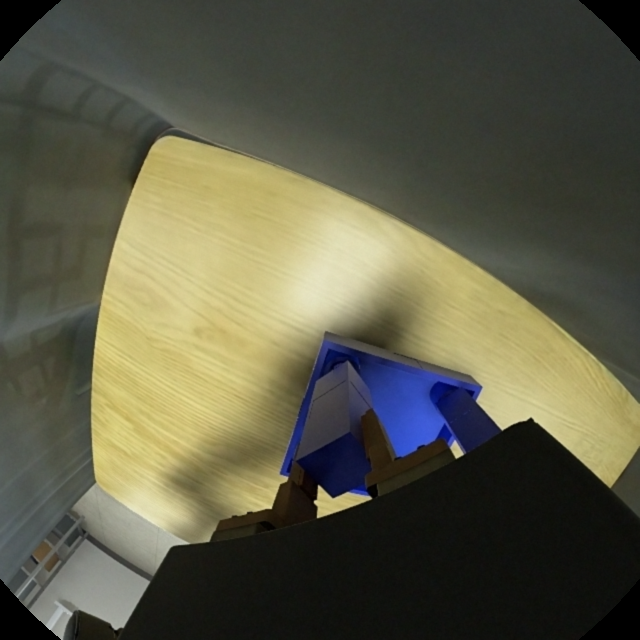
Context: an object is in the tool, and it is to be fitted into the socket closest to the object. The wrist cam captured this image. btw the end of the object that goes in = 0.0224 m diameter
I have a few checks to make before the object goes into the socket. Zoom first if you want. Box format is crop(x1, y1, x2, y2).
crop(280, 330, 380, 430)
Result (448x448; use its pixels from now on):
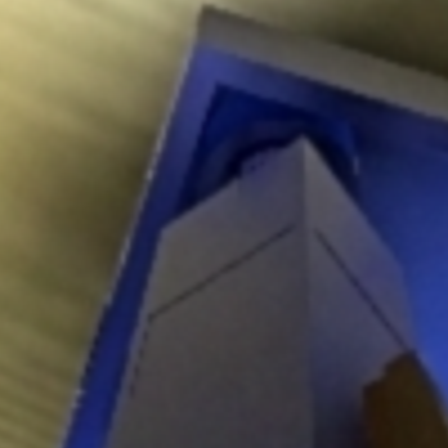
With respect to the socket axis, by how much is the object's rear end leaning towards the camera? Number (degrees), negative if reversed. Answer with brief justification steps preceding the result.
If it were straight, the object would be seen about 23° from end-on
It's seen about 21° from end-on
Its rear end leans 23 - 21 = 2° towards the camera, so its leading end points away from the camera
Answer: 2
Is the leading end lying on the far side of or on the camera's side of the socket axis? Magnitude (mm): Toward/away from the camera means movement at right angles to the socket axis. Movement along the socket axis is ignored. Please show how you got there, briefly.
Leading end at (282, 197), socket at (278, 196)
Gap along the axis ≈ 4.7 mm
Pushed straight in, it lands at (282, 188)
Its miss has a component of 8.7 px towards the camera
Scale that way ≈ 4.78 px/mm
Offset = 8.7 / 4.78 = 1.8 mm
Answer: Camera's side, 1.8 mm
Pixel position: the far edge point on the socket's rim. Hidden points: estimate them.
(279, 254)
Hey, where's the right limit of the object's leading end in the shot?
(336, 196)
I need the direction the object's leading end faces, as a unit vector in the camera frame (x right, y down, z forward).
[0.08, -0.17, 0.98]
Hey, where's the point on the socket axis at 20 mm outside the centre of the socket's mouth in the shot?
(279, 240)
